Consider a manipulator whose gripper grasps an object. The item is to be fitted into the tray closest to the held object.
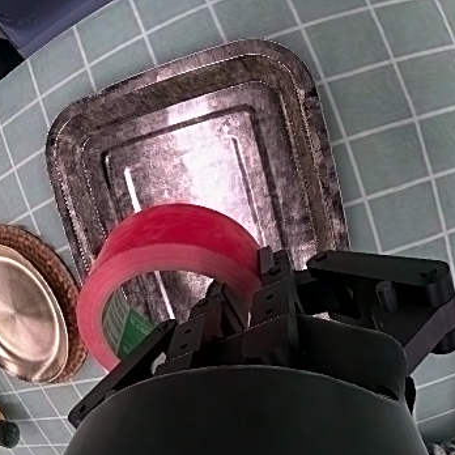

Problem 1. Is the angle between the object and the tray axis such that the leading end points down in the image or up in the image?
Up

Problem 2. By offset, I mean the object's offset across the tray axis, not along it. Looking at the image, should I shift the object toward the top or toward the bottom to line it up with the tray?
Shift it toward the top of the image.

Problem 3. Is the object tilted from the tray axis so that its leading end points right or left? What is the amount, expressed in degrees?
12° left

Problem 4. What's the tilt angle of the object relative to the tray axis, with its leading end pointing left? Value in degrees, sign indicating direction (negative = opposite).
12

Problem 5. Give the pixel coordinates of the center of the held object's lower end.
(182, 284)

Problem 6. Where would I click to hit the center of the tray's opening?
(201, 265)

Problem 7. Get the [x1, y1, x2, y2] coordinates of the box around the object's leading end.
[98, 202, 269, 346]

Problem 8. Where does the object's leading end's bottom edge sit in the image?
(188, 346)

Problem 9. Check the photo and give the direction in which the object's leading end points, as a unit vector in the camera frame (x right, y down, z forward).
[-0.06, -0.52, 0.85]

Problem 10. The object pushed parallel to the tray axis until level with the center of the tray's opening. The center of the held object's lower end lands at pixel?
(193, 271)
